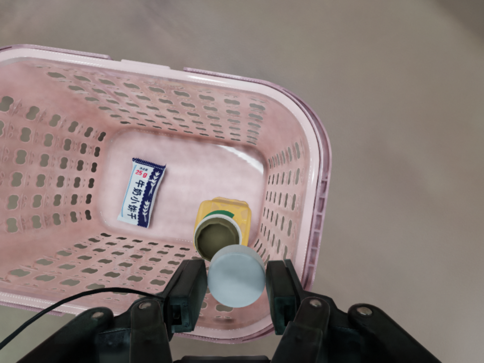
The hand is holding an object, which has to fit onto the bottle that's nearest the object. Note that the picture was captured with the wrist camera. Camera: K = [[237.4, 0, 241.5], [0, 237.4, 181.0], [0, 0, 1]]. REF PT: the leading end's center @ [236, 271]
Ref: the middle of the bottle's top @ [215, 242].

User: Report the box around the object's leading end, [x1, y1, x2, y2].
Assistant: [208, 244, 265, 297]
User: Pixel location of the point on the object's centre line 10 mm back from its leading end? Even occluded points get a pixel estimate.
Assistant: [236, 278]
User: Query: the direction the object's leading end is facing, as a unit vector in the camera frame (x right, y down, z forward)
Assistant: [0.02, -0.12, 0.99]
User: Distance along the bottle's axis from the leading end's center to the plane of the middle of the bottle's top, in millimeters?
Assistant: Can't tell exactly when looking along the axis: probably 13 to 34 mm. A look from the side would settle it.
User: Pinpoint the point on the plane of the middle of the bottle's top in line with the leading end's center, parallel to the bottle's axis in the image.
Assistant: [238, 259]
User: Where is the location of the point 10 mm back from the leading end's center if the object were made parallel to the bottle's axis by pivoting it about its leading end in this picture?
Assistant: [236, 276]
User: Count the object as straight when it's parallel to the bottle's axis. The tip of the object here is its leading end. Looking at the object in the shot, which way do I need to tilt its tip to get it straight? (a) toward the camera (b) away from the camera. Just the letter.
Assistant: b
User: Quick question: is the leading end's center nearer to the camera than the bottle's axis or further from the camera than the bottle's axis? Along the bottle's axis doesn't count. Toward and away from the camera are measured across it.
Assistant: further
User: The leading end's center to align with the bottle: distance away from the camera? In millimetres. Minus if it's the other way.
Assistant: -8
